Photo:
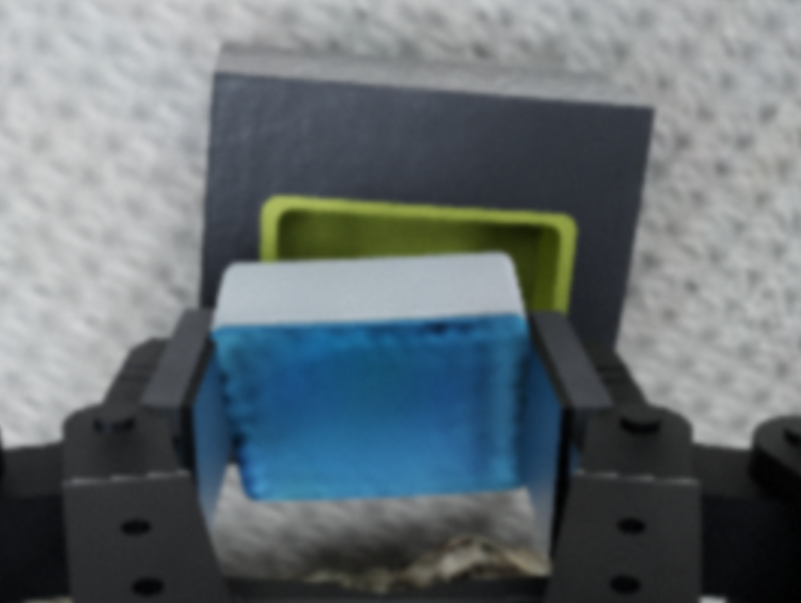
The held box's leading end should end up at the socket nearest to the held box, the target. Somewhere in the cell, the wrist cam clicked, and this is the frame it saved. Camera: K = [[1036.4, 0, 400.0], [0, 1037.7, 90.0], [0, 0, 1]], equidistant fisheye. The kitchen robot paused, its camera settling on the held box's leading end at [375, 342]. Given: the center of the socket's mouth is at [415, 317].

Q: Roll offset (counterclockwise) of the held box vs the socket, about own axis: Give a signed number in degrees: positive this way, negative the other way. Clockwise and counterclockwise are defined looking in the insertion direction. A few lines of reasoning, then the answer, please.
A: Across its leading end, its midline runs from [236, 346] to [515, 334]
Matched to the socket, that would run from [235, 328] to [513, 352]
So it's rolled about 9° counterclockwise
Final answer: 9

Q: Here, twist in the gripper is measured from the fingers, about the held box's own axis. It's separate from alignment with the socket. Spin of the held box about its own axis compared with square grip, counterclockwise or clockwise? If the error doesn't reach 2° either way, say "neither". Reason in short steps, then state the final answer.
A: Across its leading end, its midline runs from [236, 346] to [515, 334]
Square in the fingers, that would run from [235, 339] to [515, 341]
So it's rolled about 4° counterclockwise
Final answer: Counterclockwise

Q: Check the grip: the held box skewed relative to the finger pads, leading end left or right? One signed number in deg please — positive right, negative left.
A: 0

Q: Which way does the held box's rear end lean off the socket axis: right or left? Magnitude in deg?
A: Left, 8°

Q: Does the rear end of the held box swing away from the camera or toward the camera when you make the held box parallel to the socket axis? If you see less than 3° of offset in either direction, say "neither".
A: Toward

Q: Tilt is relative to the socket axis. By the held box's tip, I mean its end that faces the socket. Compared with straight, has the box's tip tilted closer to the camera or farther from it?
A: Closer to the camera.

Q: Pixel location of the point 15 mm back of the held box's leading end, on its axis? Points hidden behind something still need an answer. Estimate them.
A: [376, 399]

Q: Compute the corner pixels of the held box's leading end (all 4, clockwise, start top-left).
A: [224, 260], [517, 246], [514, 412], [247, 424]

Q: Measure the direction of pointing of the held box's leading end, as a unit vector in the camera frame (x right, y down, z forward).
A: [-0.03, -0.35, 0.94]

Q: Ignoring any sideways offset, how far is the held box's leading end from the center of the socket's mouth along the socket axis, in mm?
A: 7.4 mm

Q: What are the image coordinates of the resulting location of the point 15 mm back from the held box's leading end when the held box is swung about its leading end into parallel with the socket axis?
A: [387, 383]

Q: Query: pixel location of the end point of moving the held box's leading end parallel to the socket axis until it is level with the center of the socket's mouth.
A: [370, 323]

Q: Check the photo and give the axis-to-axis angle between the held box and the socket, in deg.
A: 12°
